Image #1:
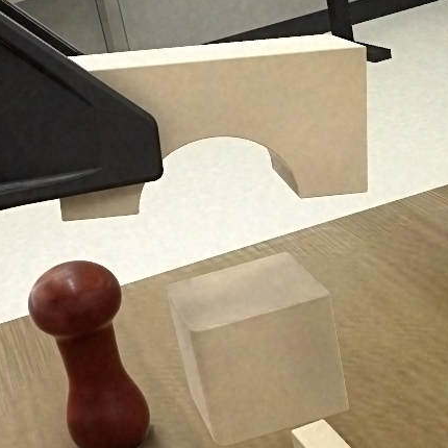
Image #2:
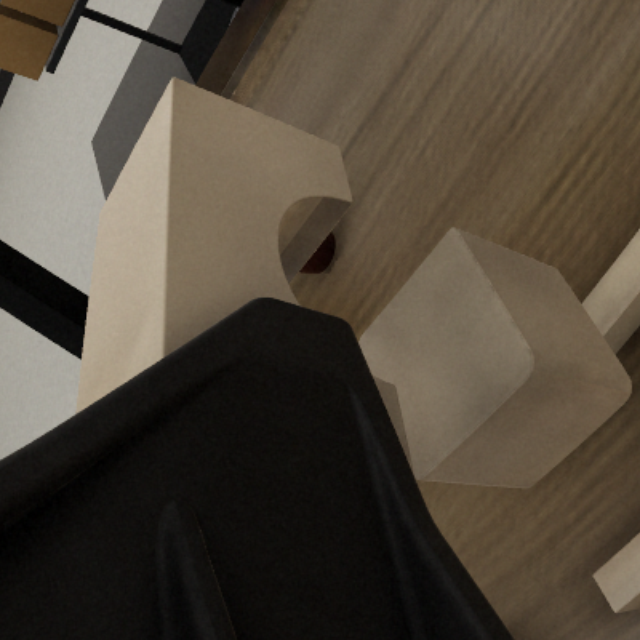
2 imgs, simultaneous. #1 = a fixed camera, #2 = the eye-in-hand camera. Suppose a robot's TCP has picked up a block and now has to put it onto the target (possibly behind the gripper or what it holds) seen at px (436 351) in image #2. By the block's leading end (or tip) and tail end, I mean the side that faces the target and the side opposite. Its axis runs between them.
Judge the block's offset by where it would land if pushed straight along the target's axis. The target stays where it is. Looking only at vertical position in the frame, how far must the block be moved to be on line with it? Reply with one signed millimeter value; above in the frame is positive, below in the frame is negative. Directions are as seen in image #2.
+4.3 mm
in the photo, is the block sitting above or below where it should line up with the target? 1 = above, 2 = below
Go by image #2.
2
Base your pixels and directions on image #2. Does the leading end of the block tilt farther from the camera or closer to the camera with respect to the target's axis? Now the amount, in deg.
9 degrees closer
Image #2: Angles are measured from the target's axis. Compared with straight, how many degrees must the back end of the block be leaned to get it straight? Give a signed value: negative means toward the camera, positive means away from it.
-9°
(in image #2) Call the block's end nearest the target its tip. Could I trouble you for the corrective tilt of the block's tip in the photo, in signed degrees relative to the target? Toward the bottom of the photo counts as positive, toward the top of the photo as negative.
-4°
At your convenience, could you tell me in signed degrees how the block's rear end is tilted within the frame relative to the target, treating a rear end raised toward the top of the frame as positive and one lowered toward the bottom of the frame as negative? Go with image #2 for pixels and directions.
+4°
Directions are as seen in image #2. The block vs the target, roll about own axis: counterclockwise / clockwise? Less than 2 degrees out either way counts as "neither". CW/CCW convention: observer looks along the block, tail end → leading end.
clockwise
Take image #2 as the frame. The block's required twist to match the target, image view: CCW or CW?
CCW
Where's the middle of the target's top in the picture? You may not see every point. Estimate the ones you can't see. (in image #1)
(242, 288)
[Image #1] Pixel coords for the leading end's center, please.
(207, 190)
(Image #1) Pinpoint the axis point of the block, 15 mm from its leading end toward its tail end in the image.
(202, 120)
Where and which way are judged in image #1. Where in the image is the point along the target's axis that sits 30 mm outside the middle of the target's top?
(216, 159)
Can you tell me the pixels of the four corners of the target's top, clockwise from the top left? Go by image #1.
(164, 284), (289, 249), (330, 292), (190, 332)
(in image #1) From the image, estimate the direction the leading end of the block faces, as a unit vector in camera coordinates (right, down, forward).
[0.08, 0.94, 0.33]
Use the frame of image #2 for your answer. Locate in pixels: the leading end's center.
(315, 353)
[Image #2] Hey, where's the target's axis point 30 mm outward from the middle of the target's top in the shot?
(281, 313)
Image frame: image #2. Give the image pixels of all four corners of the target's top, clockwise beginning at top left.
(452, 223), (540, 366), (414, 483), (353, 339)
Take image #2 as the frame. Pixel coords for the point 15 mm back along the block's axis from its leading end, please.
(218, 323)
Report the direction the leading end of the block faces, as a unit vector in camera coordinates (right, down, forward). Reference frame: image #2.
[0.89, 0.32, 0.33]
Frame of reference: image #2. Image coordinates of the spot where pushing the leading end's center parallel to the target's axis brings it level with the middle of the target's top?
(429, 378)
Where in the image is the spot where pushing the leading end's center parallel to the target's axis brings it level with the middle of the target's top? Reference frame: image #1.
(227, 286)
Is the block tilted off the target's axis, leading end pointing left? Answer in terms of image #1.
yes
